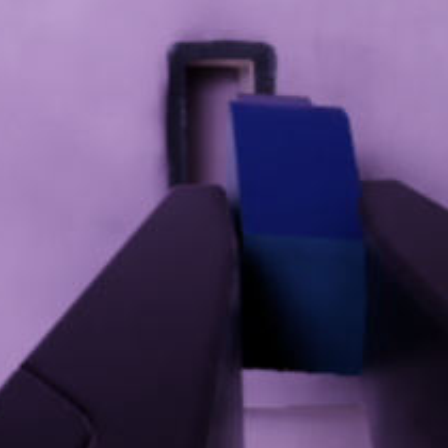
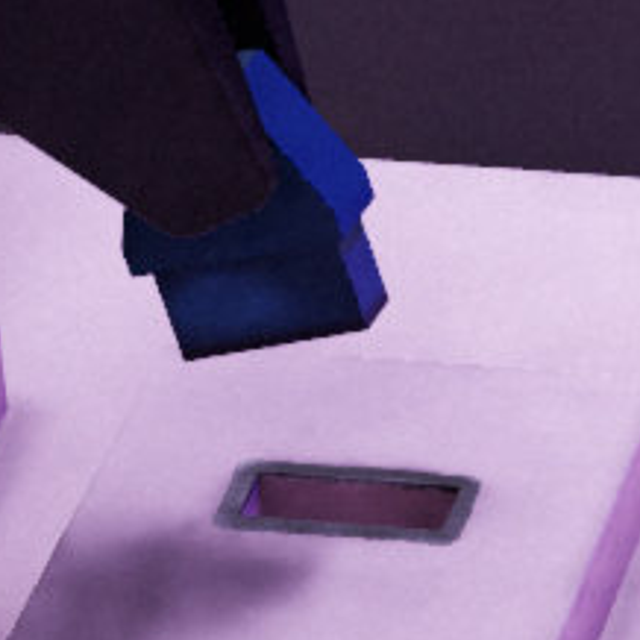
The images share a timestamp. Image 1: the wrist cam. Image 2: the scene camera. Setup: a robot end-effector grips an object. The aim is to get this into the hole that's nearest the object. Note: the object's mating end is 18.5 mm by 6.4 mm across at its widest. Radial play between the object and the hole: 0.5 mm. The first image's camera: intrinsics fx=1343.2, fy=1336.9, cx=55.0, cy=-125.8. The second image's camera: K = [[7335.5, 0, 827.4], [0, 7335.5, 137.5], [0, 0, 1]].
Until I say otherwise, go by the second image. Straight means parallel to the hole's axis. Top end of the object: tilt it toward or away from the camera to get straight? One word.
toward
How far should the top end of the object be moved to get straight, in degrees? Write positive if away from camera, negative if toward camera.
-11°
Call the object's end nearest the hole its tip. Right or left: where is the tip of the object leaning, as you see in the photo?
right
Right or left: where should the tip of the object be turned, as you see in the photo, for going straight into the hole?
left
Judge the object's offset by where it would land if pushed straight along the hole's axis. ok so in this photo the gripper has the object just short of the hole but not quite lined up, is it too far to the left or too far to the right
too far to the left
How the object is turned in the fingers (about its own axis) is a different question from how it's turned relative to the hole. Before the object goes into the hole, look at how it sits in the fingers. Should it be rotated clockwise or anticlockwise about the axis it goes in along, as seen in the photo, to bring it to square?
It should be rotated anticlockwise.
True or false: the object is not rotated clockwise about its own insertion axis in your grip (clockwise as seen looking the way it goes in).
False
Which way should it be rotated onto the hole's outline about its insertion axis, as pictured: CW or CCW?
CCW
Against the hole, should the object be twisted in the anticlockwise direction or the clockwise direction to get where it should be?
anticlockwise
